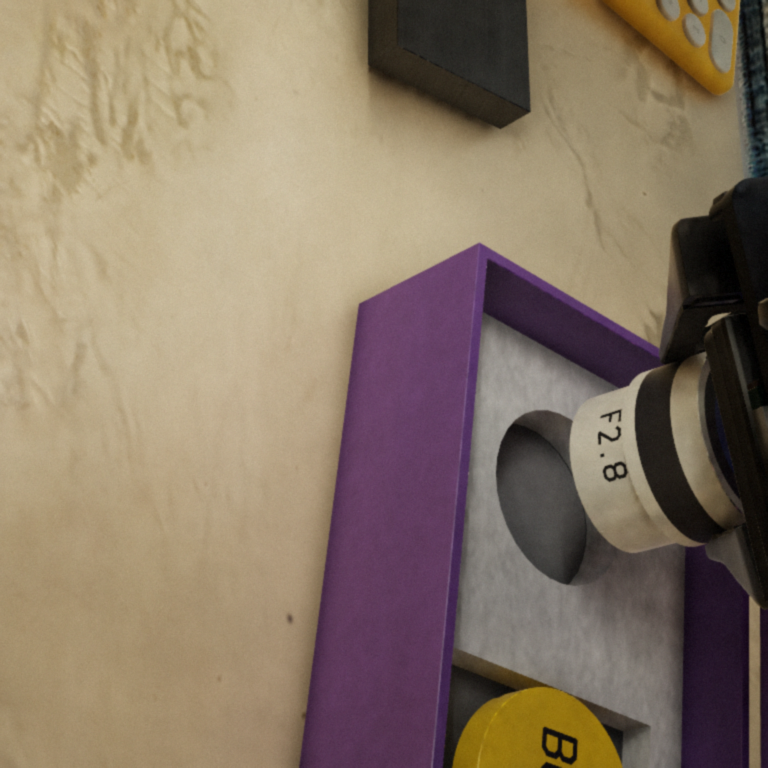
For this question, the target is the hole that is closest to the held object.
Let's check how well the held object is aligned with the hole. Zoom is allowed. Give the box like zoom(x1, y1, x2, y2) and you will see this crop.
zoom(348, 230, 768, 650)
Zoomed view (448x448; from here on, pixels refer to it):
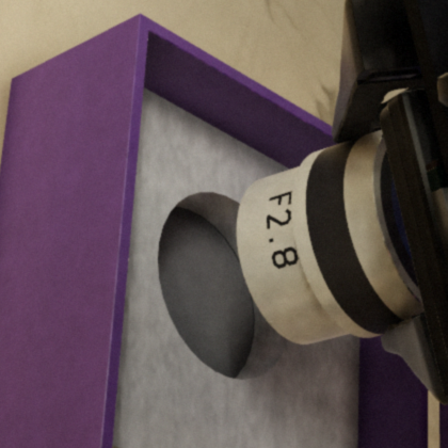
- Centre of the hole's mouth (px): [226, 284]
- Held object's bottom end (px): [286, 260]
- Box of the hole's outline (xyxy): [158, 192, 290, 379]
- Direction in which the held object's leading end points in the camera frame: [-0.74, 0.27, 0.61]
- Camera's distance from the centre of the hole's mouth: 53.1 cm
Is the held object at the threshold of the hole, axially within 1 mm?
No
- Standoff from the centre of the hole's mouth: 27.4 mm
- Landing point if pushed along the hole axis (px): [216, 284]
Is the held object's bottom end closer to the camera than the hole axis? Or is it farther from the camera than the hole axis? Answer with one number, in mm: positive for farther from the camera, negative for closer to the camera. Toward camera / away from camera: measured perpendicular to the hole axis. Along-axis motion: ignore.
-4.4
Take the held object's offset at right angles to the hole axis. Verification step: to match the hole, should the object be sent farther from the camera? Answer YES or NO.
YES
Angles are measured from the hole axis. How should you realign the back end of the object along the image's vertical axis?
Tilt it up
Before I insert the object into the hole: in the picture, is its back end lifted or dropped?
Dropped
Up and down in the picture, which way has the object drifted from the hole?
Up
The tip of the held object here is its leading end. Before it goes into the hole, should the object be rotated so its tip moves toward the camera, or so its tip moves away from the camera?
It should be rotated so its tip moves away from the camera.
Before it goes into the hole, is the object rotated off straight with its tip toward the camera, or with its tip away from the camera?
It's rotated with its tip toward the camera.
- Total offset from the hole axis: 4.5 mm
